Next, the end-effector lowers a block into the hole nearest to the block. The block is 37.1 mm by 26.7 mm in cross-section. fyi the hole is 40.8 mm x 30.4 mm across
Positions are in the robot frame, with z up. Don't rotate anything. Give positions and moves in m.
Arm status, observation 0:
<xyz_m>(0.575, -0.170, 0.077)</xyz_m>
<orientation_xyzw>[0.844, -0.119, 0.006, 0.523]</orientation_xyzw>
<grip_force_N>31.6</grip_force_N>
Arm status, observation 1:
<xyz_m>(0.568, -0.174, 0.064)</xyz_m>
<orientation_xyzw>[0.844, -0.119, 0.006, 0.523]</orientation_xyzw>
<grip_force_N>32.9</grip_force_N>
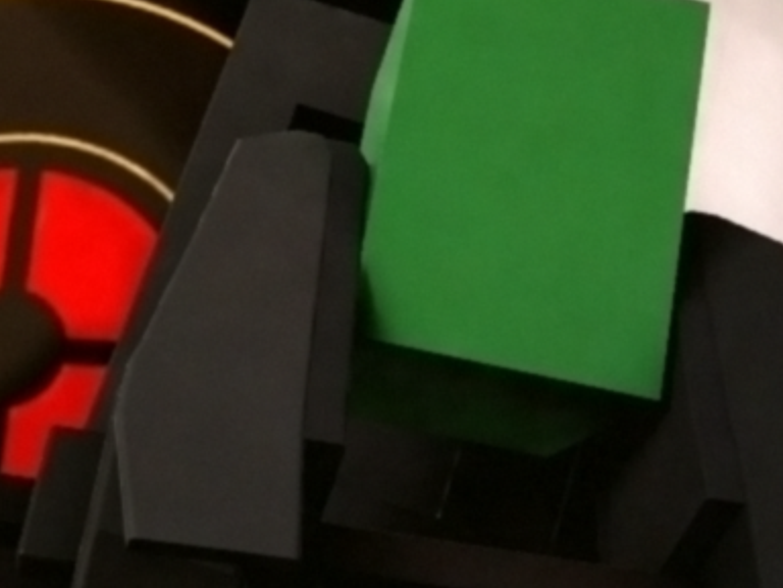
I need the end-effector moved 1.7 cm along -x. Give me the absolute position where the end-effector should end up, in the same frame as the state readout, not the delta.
(0.551, -0.174, 0.064)

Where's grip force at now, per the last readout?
32.9 N
